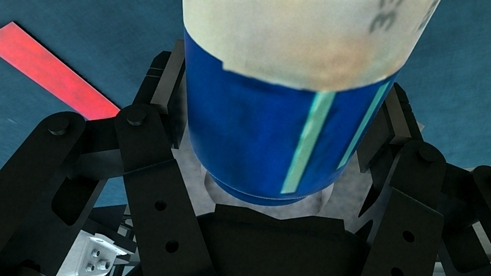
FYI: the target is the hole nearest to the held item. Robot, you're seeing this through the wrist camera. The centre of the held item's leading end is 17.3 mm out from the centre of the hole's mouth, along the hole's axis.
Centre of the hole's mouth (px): [268, 163]
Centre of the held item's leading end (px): [264, 153]
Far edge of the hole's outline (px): [278, 113]
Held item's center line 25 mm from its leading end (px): [274, 110]
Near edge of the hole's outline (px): [254, 227]
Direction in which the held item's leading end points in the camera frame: [-0.11, 0.70, 0.71]
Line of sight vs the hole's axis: 30 deg
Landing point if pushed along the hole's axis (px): [260, 171]

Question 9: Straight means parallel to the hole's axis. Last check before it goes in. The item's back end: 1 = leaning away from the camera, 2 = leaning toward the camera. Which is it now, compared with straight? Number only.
1

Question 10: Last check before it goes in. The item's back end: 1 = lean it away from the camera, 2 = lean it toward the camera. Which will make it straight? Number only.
2

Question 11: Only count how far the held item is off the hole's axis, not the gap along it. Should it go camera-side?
No.

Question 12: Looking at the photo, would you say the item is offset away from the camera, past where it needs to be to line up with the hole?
No

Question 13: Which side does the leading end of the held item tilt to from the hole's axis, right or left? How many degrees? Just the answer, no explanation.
Left, 1 deg
